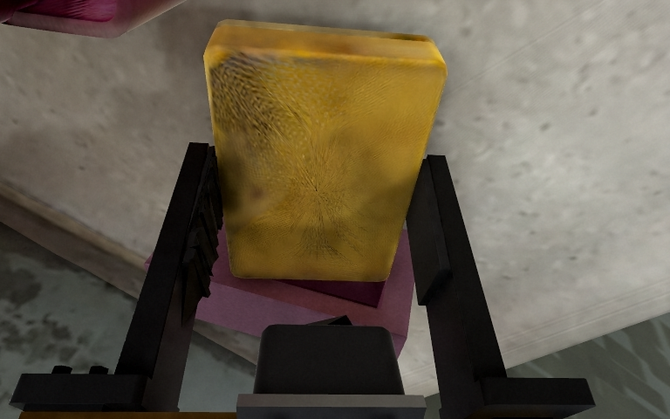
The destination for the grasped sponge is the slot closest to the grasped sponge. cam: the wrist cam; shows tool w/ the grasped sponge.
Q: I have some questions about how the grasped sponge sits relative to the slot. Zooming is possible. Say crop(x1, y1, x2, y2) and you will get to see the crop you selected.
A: crop(90, 39, 470, 419)
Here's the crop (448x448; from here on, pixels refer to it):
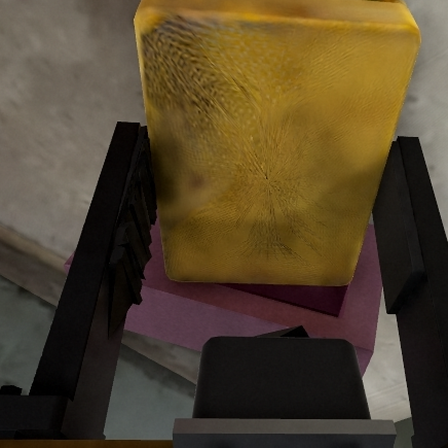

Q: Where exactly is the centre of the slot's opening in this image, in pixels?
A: [259, 271]

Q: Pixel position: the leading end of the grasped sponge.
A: [260, 263]

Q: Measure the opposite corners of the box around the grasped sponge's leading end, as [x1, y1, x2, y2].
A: [168, 240, 348, 288]

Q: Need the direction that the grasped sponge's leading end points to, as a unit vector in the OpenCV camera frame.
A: [-0.09, 0.73, 0.68]

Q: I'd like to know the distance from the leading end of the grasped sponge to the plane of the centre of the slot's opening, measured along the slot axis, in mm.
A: 1.3 mm

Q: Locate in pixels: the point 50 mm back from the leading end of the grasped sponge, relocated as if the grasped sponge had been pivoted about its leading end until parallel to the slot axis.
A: [270, 169]

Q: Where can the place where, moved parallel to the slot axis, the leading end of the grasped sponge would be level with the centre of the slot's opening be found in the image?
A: [260, 265]

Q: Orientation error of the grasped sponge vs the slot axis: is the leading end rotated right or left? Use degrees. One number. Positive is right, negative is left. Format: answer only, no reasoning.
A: 0.9

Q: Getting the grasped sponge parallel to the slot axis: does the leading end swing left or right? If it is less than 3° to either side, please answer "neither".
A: neither

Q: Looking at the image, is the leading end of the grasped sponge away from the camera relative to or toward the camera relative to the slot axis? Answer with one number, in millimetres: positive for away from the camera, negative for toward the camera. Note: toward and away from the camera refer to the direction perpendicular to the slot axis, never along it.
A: 3.0

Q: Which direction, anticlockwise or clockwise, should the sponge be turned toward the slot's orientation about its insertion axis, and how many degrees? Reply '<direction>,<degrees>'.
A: clockwise,16.0

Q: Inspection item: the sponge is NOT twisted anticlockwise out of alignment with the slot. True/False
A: False

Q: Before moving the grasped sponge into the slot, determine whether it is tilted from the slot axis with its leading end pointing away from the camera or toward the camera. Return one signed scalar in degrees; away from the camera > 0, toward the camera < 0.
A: -0.4
